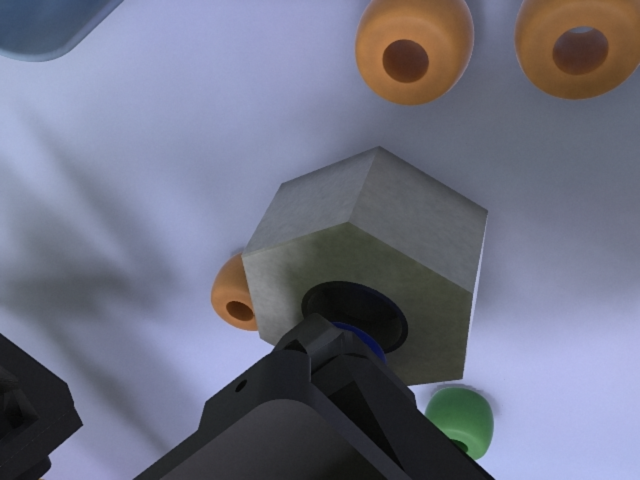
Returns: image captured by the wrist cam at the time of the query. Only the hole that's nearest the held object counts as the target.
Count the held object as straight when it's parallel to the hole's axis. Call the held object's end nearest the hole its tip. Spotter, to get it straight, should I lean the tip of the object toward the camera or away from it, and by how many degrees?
Away from the camera, 4°

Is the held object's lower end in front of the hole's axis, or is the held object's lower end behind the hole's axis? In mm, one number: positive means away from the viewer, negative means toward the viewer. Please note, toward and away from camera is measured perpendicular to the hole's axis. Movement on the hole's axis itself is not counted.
10.3

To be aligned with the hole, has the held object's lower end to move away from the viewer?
No

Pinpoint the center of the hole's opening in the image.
x=353, y=320

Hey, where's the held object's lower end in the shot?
x=351, y=346

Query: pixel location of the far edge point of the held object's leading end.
x=345, y=364

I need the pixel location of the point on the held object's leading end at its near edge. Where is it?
x=358, y=325

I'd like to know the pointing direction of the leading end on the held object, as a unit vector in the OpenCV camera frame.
[0.45, -0.65, 0.61]

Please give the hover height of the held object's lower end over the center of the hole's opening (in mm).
2.0

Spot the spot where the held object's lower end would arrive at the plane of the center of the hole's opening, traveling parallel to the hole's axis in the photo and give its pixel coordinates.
x=353, y=341

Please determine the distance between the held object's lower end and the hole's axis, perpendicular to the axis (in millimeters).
10.6
